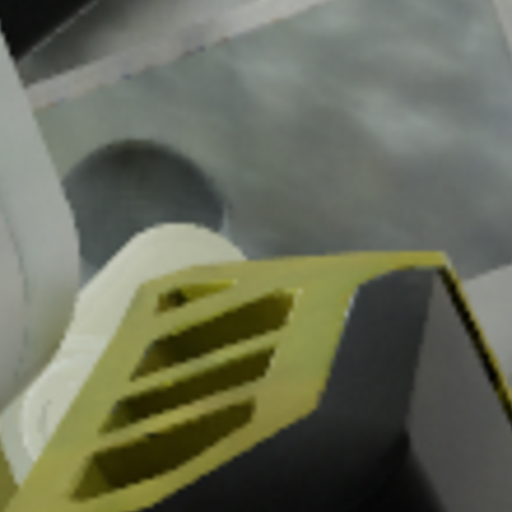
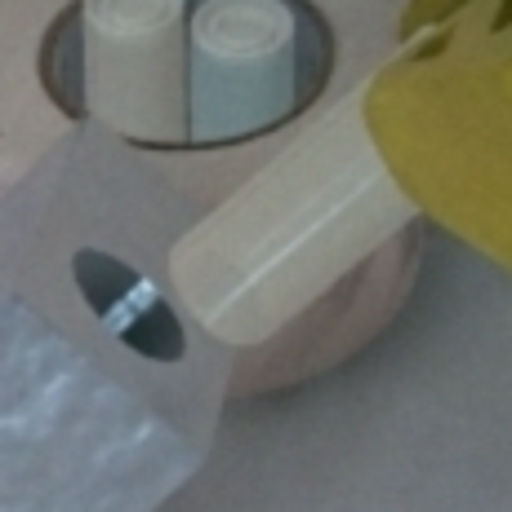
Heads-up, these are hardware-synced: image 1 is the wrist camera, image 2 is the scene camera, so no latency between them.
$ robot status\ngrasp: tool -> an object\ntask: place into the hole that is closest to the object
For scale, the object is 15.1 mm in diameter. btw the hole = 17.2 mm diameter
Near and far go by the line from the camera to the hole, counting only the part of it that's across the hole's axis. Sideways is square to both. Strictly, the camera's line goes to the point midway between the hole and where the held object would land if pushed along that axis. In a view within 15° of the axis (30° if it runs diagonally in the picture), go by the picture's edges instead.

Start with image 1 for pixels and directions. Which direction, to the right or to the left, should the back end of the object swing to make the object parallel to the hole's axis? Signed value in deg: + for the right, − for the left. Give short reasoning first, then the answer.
Leading end at [182, 305]
10 mm back along its center line: [161, 332]
If it were straight, that would be at [183, 326]
The difference has a component of 21.7 px to the left
At about 11.59 px/mm, that's 21.7 / 11.59 = 1.9 mm
Its back end leans asin(1.9 / 10) = 11° that way, so its leading end points to the right
Final answer: 11

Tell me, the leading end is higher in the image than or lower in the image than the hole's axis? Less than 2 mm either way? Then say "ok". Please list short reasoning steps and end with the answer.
Leading end at [182, 305], hole at [137, 233]
Gap along the axis ≈ 7.7 mm
Pushed straight in, it lands at [182, 291]
Its miss has a component of 58.2 px toward the bottom of the picture
Scale that way ≈ 10.65 px/mm
Offset = 58.2 / 10.65 = 5.5 mm
Final answer: lower
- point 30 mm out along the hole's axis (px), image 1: [132, 287]
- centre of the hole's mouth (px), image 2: [129, 305]
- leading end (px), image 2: [219, 292]
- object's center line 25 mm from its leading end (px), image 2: [367, 166]
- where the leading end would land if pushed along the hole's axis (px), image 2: [174, 334]

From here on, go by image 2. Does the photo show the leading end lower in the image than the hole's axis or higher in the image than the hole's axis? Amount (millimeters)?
lower, 6.0 mm

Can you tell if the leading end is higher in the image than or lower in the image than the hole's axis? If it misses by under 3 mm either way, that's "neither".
lower
